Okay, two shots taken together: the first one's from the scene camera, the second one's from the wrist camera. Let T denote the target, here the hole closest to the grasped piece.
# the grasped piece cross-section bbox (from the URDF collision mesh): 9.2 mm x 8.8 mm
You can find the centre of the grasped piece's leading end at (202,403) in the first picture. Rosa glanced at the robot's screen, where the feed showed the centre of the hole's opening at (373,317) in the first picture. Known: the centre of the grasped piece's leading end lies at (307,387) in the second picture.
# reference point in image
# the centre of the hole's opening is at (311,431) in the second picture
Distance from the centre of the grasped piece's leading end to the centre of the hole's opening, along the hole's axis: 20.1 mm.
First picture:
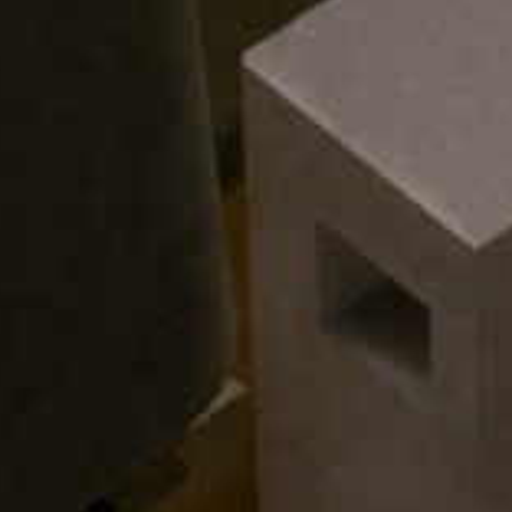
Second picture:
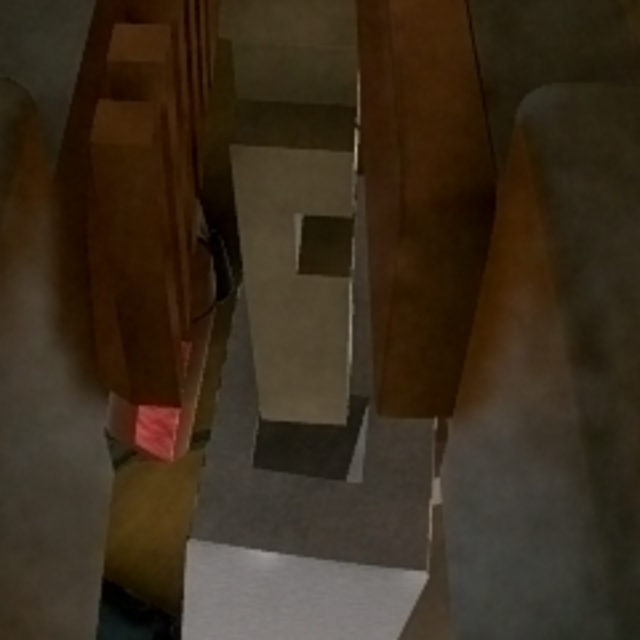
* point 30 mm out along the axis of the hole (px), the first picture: (96,506)
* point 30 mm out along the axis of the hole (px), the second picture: (341,292)
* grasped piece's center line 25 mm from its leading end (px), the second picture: (302,275)
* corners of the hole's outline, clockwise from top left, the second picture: (264,381), (369,396), (361,483), (249,467)
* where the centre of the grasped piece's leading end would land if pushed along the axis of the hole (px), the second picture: (290,471)
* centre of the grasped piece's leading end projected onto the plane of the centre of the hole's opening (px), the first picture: (388,277)
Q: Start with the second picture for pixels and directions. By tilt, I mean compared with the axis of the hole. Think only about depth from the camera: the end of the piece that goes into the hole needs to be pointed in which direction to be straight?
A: Toward the camera
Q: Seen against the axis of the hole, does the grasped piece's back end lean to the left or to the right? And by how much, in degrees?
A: 5.4° left
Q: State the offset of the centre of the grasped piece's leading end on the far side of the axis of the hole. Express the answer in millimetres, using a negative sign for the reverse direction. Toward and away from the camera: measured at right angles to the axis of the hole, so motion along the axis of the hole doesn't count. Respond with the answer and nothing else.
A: -6.6
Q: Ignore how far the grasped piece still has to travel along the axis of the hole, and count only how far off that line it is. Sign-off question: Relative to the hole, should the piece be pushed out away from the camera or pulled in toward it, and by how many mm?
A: Out away from the camera, 6.6 mm
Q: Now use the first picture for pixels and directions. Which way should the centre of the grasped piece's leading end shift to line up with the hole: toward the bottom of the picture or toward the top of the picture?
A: down
